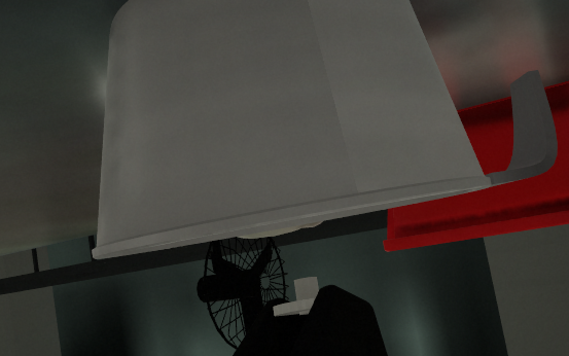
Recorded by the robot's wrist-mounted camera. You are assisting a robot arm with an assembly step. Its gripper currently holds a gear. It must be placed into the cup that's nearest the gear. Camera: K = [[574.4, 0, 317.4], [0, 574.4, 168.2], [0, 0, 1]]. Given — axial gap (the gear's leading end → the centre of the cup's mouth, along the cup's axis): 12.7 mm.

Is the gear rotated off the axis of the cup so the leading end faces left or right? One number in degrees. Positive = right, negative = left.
1.7
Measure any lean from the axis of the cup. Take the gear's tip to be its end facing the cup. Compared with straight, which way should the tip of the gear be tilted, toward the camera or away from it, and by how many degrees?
Toward the camera, 10.4°
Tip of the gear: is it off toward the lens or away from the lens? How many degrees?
Away from the lens, 10.4°
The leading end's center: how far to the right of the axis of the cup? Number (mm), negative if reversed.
-0.2
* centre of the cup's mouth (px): (296, 223)
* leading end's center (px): (305, 278)
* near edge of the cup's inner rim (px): (295, 219)
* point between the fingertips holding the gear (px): (319, 298)
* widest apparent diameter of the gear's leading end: 23 px
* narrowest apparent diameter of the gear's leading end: 2 px
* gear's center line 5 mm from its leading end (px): (308, 301)
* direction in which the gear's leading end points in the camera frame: [-0.15, -0.95, 0.28]
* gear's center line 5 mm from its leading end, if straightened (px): (309, 301)
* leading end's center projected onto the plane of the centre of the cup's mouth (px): (295, 222)
